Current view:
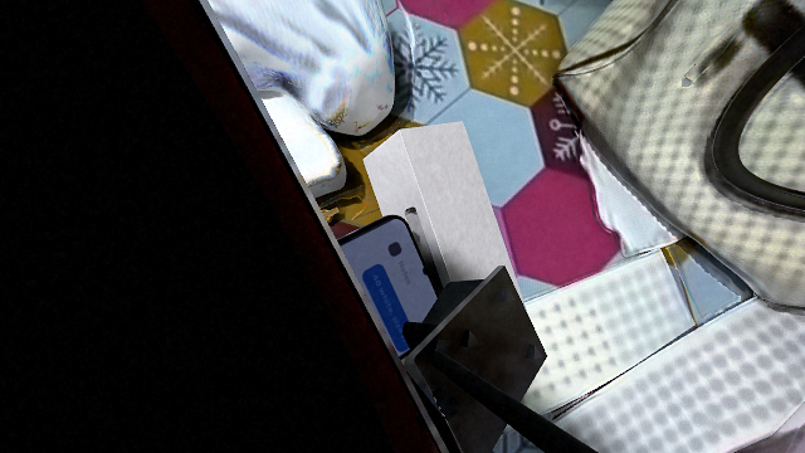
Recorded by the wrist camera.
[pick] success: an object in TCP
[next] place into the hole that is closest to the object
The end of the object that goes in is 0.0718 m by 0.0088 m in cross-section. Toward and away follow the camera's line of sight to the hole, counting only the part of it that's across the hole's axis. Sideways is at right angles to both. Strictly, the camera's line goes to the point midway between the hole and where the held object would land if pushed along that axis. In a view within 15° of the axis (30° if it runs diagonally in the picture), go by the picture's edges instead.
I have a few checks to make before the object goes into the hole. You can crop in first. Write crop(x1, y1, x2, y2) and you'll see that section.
crop(290, 90, 580, 380)
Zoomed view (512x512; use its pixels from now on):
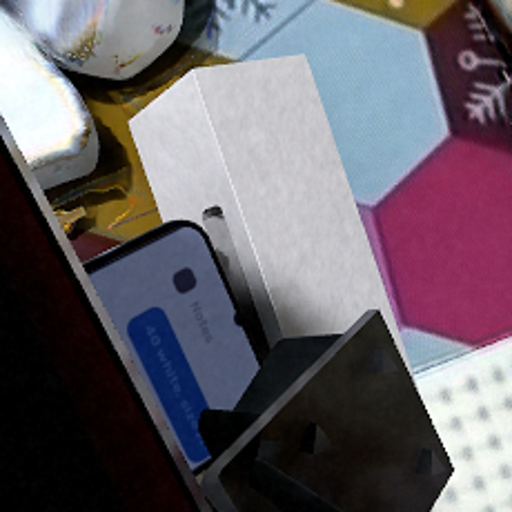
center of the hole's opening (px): [246, 316]
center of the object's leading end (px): [240, 314]
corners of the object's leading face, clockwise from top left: [195, 223], [206, 223], [283, 403], [270, 395]
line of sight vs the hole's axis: 54 degrees
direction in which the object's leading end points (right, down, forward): [0.84, -0.43, 0.34]
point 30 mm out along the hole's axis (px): [173, 354]
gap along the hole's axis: 6 mm
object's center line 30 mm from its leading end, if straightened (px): [161, 354]
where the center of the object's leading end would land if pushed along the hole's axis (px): [254, 307]

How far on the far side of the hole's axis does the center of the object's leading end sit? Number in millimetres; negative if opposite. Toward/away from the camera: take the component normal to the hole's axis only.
-6

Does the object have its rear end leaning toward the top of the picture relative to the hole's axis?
no

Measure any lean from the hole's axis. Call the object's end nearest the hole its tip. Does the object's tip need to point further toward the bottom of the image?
Yes

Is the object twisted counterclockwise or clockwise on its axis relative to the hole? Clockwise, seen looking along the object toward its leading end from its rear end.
clockwise

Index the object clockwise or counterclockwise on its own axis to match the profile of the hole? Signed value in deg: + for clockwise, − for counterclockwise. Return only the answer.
-6

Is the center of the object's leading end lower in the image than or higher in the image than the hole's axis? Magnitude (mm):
higher, 2 mm

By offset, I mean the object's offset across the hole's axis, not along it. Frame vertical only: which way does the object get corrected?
Toward the bottom

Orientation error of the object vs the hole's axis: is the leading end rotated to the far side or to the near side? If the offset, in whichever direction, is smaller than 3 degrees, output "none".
near side

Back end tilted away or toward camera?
away
